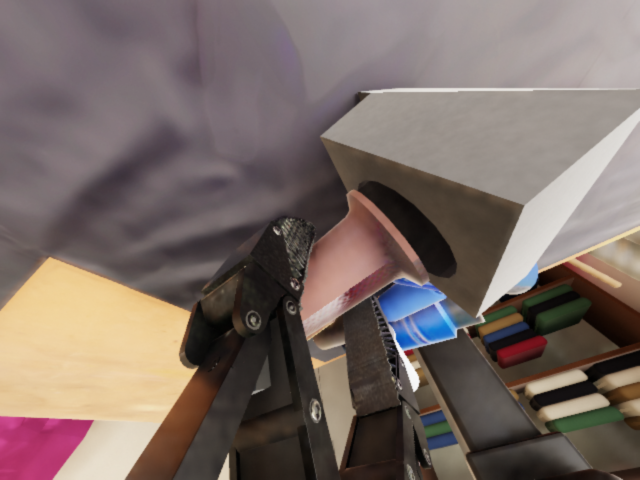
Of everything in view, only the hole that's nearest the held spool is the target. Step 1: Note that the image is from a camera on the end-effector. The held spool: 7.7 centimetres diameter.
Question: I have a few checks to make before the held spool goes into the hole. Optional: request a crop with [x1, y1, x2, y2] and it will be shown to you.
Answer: [280, 150, 510, 380]
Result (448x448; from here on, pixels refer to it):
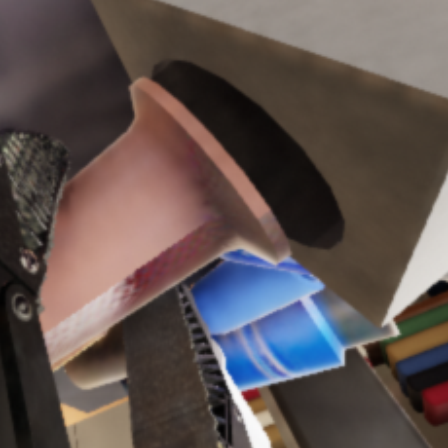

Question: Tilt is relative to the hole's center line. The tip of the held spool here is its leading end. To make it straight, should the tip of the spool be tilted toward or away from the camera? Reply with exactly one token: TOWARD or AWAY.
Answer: AWAY

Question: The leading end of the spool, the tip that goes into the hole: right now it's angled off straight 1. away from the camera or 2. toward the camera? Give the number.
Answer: 2

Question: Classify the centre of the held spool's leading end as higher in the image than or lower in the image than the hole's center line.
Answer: Higher

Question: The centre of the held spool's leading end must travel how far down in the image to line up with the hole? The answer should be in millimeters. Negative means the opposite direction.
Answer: +3.0

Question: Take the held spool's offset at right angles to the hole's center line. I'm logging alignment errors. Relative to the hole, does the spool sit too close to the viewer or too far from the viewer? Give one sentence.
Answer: It sits too far from the viewer.

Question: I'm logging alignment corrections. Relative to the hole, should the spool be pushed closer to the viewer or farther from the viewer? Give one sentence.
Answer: It should be pushed closer to the viewer.

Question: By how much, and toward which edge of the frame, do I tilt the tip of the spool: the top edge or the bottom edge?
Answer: 4° toward the top edge

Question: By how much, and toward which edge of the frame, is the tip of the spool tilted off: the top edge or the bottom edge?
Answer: 4° toward the bottom edge

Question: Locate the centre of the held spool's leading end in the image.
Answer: x=206, y=165

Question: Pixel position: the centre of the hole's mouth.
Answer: x=231, y=156

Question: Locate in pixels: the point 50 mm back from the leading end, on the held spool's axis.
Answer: x=95, y=248

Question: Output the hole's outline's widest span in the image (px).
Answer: 257 px

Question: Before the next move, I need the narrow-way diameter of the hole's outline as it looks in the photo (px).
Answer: 86 px

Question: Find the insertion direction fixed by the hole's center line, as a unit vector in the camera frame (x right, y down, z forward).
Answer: [0.76, -0.65, 0.00]

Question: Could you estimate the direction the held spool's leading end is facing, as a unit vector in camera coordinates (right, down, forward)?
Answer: [0.78, -0.61, -0.12]

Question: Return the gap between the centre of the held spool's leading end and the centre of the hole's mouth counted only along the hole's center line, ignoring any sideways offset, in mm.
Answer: 5.9 mm

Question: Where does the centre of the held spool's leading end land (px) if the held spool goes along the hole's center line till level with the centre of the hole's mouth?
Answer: x=218, y=154

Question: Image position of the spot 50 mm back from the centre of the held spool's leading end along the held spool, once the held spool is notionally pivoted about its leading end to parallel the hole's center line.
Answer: x=98, y=256

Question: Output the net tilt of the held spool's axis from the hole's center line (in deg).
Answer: 7 deg
